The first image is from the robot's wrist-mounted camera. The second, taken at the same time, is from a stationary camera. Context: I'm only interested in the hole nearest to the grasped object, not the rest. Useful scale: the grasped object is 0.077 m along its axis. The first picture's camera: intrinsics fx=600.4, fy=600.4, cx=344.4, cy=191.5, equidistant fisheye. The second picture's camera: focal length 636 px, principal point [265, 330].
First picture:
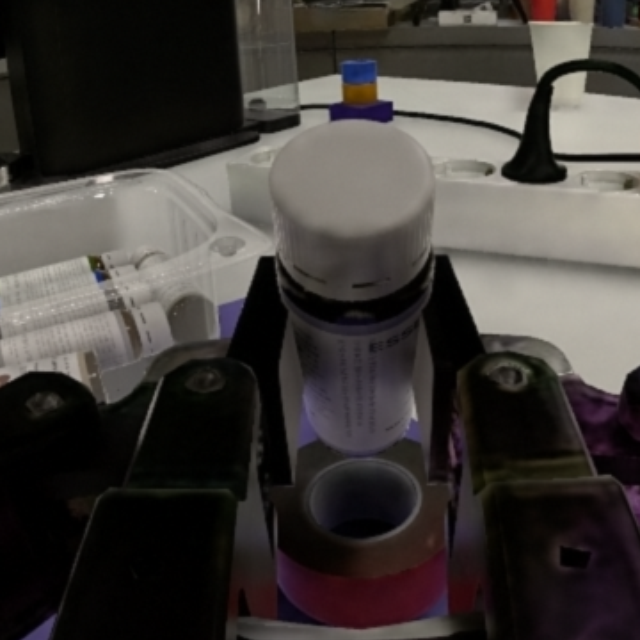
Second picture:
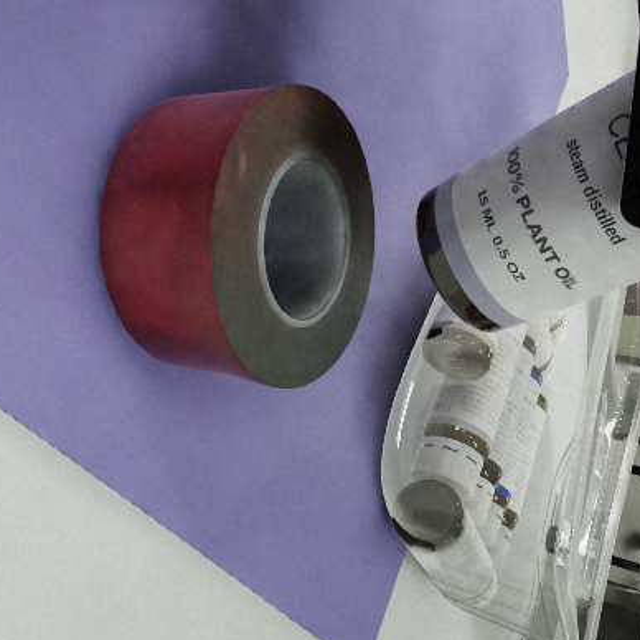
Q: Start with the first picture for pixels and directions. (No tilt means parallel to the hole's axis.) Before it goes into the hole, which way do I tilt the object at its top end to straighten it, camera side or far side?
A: Far side
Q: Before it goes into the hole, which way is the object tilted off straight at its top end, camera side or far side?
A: Camera side
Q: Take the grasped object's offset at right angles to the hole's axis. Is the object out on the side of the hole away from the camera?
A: Yes
